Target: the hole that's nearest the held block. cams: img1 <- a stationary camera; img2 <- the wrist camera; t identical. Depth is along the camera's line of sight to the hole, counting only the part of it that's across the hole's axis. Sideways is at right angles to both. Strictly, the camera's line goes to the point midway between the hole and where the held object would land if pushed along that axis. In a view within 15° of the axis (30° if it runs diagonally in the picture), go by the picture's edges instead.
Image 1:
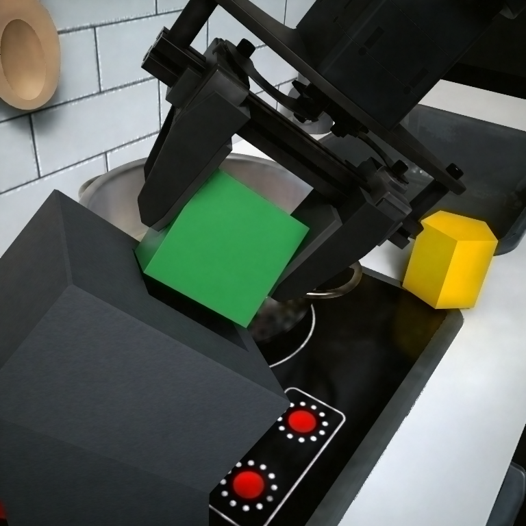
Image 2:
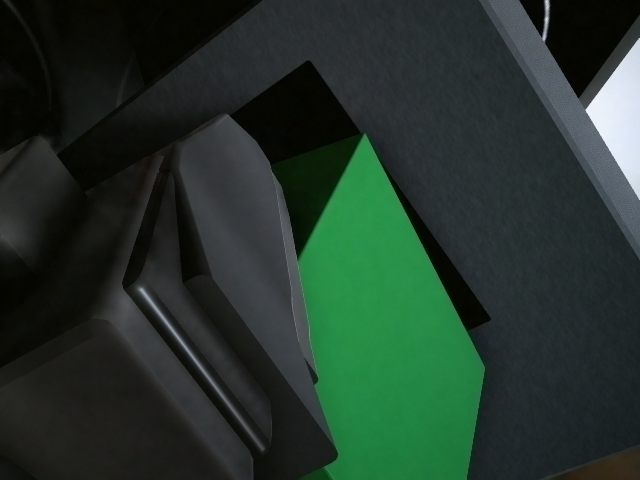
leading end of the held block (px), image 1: [188, 289]
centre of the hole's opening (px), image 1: [190, 299]
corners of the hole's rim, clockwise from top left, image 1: [131, 248], [222, 304], [249, 352], [148, 294]
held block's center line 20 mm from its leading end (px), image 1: [221, 236]
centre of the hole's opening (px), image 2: [310, 250]
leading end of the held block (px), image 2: [339, 281]
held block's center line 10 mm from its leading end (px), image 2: [318, 331]
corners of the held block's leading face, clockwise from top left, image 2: [189, 192], [365, 130], [486, 367], [320, 394]
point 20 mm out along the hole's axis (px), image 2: [271, 331]
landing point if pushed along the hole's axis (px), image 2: [345, 267]
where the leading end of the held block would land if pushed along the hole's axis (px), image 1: [181, 297]

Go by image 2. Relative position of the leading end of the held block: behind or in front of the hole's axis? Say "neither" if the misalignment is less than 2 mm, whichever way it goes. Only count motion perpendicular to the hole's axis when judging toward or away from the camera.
neither

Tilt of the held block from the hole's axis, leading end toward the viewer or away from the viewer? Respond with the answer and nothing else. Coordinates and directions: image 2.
toward

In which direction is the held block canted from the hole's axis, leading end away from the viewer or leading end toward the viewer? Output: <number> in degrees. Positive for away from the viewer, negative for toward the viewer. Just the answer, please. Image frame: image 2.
-10

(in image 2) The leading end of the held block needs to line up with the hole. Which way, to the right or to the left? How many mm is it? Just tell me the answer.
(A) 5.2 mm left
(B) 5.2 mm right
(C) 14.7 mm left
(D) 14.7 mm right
A

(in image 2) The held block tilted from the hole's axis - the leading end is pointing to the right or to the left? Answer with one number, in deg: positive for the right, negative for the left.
1

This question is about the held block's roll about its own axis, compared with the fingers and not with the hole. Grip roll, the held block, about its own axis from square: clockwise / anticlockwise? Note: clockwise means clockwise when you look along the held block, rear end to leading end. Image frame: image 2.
clockwise

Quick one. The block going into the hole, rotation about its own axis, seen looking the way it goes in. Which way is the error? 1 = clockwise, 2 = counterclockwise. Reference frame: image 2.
1

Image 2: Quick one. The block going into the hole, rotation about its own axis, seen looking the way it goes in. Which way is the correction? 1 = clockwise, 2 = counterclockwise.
2
